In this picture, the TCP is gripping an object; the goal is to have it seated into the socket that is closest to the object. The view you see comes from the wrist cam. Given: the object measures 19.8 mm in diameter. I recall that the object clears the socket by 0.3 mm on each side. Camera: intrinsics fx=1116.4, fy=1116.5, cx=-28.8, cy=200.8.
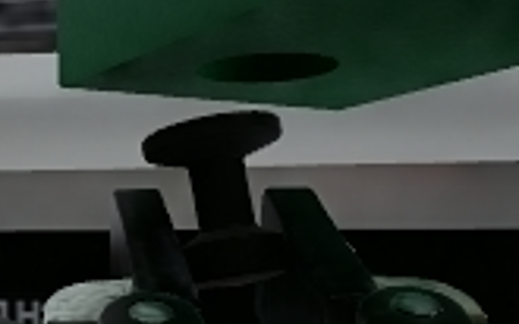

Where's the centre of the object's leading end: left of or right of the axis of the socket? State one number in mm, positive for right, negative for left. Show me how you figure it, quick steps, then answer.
Leading end at [209, 128], socket at [266, 68]
Gap along the axis ≈ 9.3 mm
Pushed straight in, it lands at [207, 64]
Its miss has a component of 58.6 px left
Scale that way ≈ 7.04 px/mm
Offset = 58.6 / 7.04 = 8.3 mm
Final answer: -8.3
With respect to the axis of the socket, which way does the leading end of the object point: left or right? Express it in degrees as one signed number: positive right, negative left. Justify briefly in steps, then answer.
Leading end at [209, 128]
20 mm back along its center line: [234, 265]
If it were straight, that would be at [212, 267]
The difference has a component of 22.6 px right
At about 7.23 px/mm, that's 22.6 / 7.23 = 3.1 mm
Its tail end leans asin(3.1 / 20) = 9° that way, so its leading end points left
Final answer: -9
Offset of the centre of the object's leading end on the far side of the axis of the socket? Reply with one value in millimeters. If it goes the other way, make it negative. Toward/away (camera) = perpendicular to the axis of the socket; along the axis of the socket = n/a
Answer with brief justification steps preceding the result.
Leading end at [209, 128], socket at [266, 68]
Gap along the axis ≈ 9.3 mm
Pushed straight in, it lands at [207, 64]
Its miss has a component of 7.1 px closer to the camera
Scale that way ≈ 1.46 px/mm
Offset = 7.1 / 1.46 = 4.9 mm
Final answer: -4.9
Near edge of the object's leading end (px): [206, 114]
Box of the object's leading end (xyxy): [140, 108, 279, 146]
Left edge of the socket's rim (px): [194, 72]
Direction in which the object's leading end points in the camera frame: [-0.14, -0.97, 0.17]
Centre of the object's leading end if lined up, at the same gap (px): [267, 131]
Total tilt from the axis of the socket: 9 degrees
